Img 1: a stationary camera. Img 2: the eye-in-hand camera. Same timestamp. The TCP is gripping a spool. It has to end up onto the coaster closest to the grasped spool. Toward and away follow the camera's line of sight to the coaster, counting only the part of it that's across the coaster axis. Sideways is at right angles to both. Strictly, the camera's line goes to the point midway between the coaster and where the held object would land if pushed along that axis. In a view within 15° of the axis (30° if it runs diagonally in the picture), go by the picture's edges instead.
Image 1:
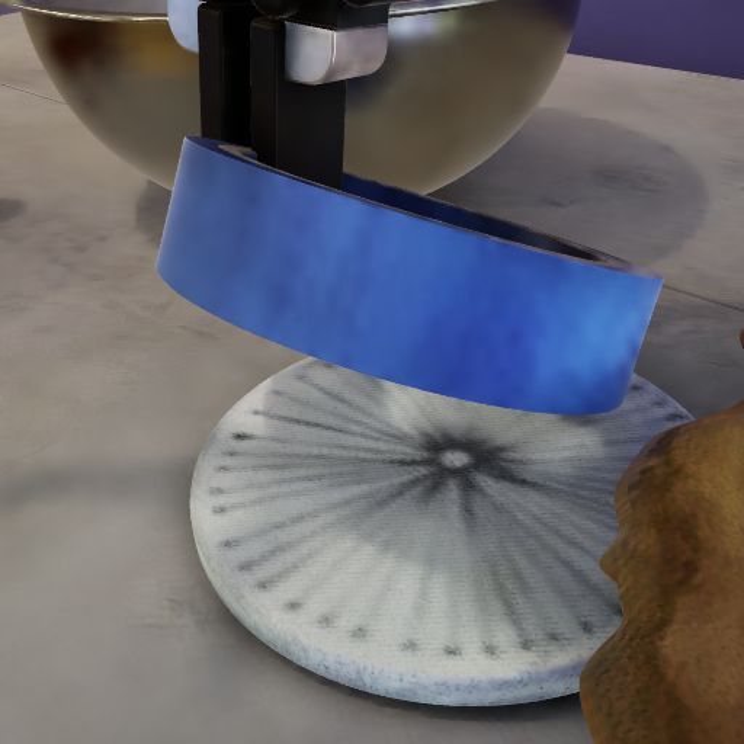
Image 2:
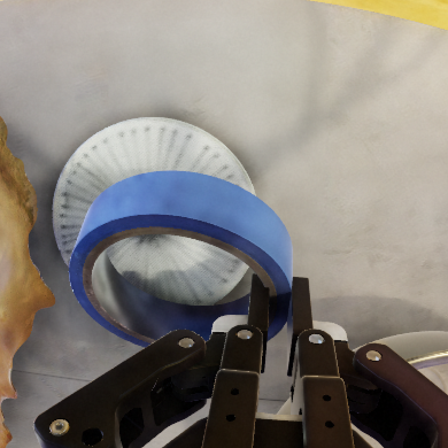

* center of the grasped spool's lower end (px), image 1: [392, 322]
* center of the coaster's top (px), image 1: [455, 459]
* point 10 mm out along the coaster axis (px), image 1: [456, 418]
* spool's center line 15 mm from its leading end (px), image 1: [414, 250]
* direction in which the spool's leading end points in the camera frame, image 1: [-0.27, 0.93, 0.24]
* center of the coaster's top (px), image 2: [151, 226]
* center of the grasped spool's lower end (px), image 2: [185, 255]
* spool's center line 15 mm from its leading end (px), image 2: [180, 282]
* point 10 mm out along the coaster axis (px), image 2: [146, 233]
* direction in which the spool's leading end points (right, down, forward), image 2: [0.09, -0.81, 0.58]
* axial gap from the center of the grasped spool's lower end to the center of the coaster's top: 21.8 mm
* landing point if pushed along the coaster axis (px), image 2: [191, 238]
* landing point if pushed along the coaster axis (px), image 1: [395, 411]
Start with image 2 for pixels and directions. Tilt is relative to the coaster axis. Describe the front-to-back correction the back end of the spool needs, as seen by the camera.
Leaning toward the camera
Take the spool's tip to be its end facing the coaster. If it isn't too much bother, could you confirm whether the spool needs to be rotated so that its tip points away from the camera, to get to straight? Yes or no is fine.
Yes
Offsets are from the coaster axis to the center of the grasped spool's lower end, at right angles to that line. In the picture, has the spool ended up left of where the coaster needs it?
No
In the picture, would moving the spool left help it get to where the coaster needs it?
Yes
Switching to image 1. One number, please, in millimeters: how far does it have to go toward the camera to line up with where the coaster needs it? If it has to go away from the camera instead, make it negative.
+16.4 mm
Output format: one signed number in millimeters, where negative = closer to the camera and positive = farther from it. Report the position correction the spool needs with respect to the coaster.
-16.4
